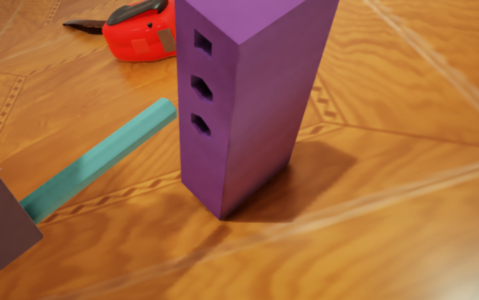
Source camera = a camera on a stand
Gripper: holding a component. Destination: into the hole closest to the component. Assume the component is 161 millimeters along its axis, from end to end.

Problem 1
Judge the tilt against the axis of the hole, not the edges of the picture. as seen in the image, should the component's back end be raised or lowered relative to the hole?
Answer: it should be raised.
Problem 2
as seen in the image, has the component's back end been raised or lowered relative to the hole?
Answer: it's been lowered.
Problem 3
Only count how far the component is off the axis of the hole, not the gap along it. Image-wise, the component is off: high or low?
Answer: High
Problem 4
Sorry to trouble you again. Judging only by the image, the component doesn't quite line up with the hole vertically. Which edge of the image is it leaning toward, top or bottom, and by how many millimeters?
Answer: Top, 1.4 mm
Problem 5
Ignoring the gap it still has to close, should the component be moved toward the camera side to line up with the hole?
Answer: No
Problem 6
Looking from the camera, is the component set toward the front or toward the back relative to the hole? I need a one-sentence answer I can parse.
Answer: It is set toward the front.
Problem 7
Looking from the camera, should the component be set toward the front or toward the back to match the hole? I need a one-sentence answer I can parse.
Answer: It should be set toward the back.
